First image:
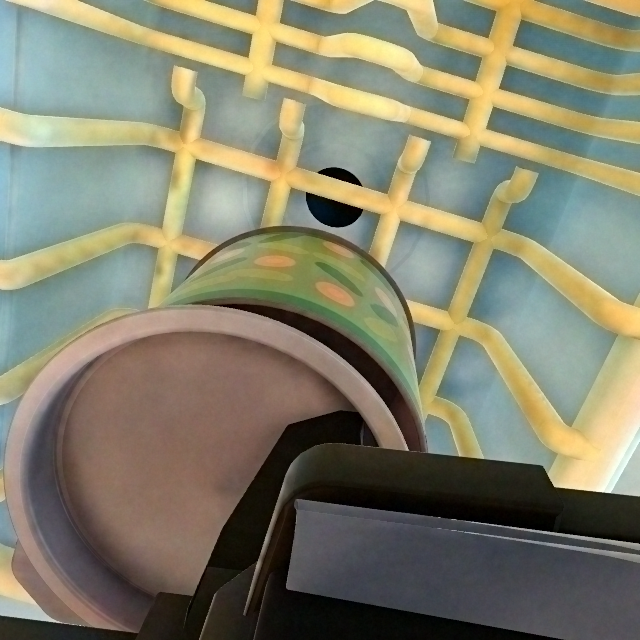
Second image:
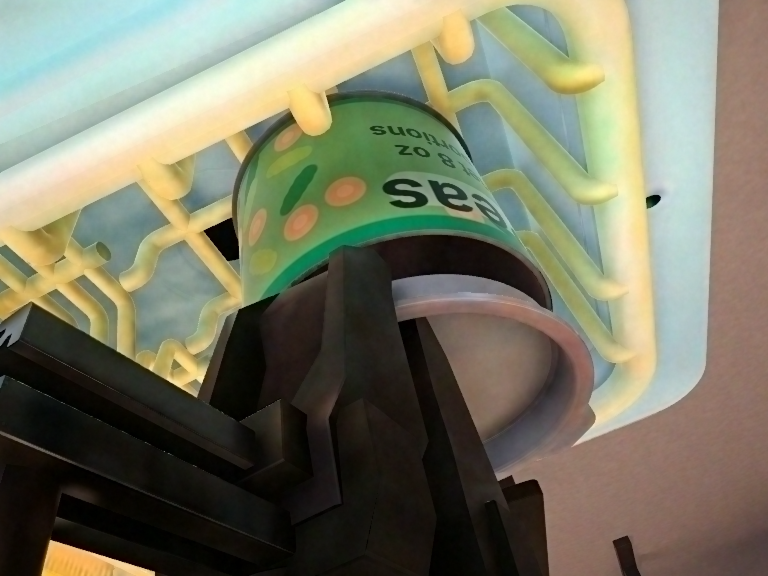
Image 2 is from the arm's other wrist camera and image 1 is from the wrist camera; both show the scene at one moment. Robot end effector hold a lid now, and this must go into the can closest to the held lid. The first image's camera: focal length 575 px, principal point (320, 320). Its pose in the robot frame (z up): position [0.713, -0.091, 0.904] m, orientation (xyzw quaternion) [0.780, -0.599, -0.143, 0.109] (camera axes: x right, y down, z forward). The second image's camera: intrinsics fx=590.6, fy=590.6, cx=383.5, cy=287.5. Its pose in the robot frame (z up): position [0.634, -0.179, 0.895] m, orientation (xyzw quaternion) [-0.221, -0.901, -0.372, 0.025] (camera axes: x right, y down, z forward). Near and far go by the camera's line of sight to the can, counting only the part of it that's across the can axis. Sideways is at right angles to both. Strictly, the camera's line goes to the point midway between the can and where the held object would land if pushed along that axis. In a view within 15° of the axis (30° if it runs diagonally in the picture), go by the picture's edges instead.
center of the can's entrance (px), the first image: (249, 464)
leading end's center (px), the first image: (221, 472)
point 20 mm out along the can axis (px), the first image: (222, 542)
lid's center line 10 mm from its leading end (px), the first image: (206, 506)
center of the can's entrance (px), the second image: (404, 355)
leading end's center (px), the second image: (417, 380)
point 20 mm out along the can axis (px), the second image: (430, 437)
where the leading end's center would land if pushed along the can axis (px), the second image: (413, 366)
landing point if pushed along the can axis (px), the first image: (226, 460)
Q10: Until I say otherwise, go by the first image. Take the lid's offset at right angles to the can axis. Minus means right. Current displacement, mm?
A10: 4.2 mm
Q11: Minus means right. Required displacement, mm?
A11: -4.2 mm
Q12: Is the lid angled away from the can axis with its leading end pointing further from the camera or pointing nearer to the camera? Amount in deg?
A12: further, 4°
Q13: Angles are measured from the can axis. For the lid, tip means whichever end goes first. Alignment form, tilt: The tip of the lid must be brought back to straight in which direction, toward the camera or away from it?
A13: The tip must be brought back 4° toward the camera.
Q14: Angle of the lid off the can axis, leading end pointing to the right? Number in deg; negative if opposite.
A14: 0
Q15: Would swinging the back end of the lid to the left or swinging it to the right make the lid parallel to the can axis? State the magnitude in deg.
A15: 0°
